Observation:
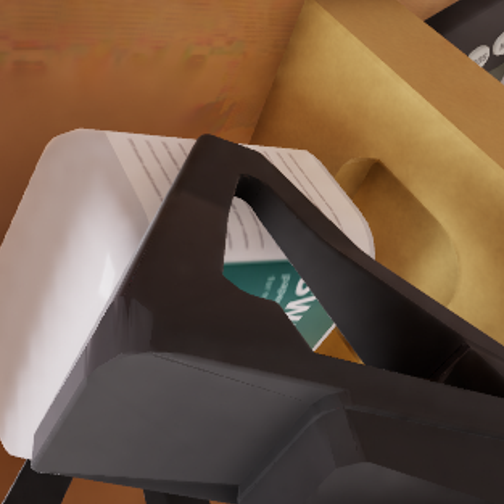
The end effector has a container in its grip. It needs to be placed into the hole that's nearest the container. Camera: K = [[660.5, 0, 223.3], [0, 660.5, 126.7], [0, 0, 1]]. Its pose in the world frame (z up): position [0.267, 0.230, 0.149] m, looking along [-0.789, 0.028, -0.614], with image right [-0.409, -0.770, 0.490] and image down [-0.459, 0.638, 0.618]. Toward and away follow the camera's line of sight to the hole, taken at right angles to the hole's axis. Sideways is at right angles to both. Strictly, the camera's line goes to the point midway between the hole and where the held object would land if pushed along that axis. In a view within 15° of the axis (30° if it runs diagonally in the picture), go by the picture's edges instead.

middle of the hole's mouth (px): [357, 284]
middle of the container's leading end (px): [271, 279]
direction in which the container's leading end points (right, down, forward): [0.77, 0.09, 0.63]
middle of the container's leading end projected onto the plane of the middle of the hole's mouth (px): [333, 260]
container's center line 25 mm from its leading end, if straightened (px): [183, 306]
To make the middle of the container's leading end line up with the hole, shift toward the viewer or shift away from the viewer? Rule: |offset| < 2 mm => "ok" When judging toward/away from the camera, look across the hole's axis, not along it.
toward
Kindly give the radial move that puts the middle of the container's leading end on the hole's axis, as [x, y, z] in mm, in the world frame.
[0.9, -1.0, 9.2]
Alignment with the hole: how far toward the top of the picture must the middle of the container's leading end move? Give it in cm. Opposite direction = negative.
-0.7
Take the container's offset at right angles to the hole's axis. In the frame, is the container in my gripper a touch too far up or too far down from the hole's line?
up
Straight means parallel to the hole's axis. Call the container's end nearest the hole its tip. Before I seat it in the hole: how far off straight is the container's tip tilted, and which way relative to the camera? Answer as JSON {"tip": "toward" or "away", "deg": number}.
{"tip": "away", "deg": 10}
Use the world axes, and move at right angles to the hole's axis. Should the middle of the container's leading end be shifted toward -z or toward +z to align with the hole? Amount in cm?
0.9 cm +z
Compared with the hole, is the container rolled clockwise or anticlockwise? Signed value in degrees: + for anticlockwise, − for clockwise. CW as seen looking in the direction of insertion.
-1
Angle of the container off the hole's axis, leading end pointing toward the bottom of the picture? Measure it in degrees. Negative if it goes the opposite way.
9
